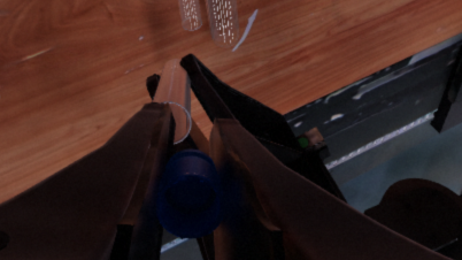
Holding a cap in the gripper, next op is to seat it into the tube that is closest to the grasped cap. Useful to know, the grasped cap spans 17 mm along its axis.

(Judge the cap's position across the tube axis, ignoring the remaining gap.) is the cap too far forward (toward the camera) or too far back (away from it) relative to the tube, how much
too far back, 2 mm
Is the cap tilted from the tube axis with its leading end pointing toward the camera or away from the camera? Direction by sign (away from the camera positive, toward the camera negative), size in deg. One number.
-1
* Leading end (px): (190, 170)
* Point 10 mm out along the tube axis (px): (166, 135)
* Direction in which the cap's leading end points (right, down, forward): [-0.02, -0.24, 0.97]
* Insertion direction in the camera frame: [-0.02, -0.23, 0.97]
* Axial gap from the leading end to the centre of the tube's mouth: 25 mm
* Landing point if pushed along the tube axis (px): (190, 133)
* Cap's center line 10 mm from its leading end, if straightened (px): (190, 190)
